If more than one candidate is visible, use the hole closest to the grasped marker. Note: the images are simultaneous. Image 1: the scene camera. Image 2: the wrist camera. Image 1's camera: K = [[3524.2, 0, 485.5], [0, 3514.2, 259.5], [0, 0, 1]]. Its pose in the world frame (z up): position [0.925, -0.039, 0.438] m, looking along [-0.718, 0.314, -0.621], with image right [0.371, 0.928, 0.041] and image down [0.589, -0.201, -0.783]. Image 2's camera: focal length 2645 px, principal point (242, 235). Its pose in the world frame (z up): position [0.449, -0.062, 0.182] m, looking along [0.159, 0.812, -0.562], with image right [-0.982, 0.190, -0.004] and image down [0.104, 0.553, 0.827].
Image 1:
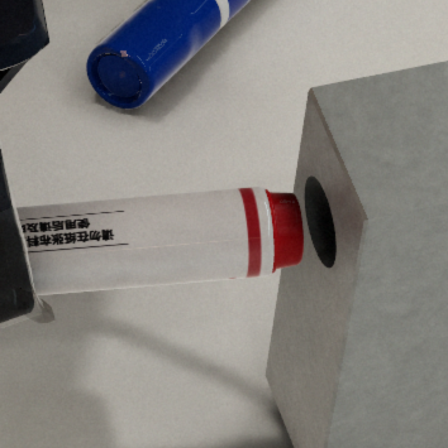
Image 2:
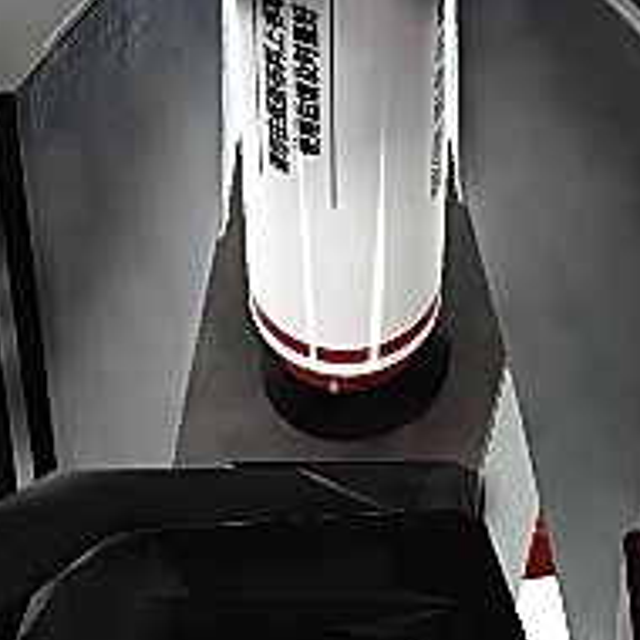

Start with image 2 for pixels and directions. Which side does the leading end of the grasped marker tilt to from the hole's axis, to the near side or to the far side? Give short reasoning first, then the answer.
Leading end at (344, 332)
30 mm back along its center line: (343, 125)
If it were straight, that would be at (279, 120)
The difference has a component of 20.2 px to the near side
At about 10.76 px/mm, that's 20.2 / 10.76 = 1.9 mm
Its rear end leans asin(1.9 / 30) = 4° that way, so its leading end points to the far side
Answer: Far side
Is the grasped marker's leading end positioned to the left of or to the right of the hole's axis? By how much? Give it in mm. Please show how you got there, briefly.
Leading end at (344, 332), hole at (354, 357)
Gap along the axis ≈ 4.1 mm
Pushed straight in, it lands at (352, 358)
Its miss has a component of 3.0 px left
Scale that way ≈ 11.87 px/mm
Offset = 3.0 / 11.87 = 0.3 mm
Answer: 0.3 mm left
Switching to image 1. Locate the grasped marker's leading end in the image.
(298, 227)
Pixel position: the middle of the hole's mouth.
(320, 222)
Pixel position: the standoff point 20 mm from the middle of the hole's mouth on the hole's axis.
(209, 245)
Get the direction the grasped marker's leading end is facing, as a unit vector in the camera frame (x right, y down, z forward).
[0.97, -0.08, 0.22]
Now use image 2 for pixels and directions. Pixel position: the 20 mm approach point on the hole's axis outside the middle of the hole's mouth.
(315, 225)
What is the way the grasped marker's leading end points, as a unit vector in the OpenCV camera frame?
[0.03, 0.54, 0.84]
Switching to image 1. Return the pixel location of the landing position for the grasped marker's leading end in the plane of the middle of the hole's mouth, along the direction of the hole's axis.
(320, 222)
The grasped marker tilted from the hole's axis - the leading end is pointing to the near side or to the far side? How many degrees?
6 degrees to the near side
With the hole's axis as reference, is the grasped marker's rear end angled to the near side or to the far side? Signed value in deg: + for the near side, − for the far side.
-6
